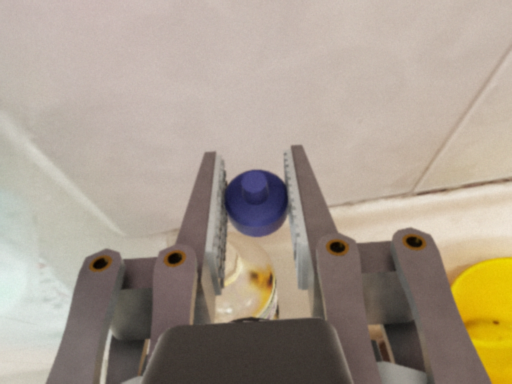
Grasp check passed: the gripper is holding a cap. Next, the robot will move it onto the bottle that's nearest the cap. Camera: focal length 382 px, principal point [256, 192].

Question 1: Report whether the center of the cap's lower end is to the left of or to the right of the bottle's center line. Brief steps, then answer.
Leading end at [257, 208], bottle at [215, 258]
Gap along the axis ≈ 27.6 mm
Pushed straight on, it lands at [261, 232]
Its miss has a component of 51.9 px to the right
Scale that way ≈ 2.16 px/mm
Offset = 51.9 / 2.16 = 24.0 mm
Final answer: Right
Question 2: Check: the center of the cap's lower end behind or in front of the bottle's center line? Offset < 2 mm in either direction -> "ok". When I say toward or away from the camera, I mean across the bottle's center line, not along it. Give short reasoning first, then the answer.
Leading end at [257, 208], bottle at [215, 258]
Gap along the axis ≈ 27.6 mm
Pushed straight on, it lands at [261, 232]
Its miss has a component of 9.6 px away from the viewer
Scale that way ≈ 2.04 px/mm
Offset = 9.6 / 2.04 = 4.7 mm
Final answer: Behind
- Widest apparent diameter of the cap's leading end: 62 px
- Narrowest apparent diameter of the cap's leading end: 55 px
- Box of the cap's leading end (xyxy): [227, 181, 288, 236]
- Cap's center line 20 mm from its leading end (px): [254, 184]
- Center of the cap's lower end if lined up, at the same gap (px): [204, 238]
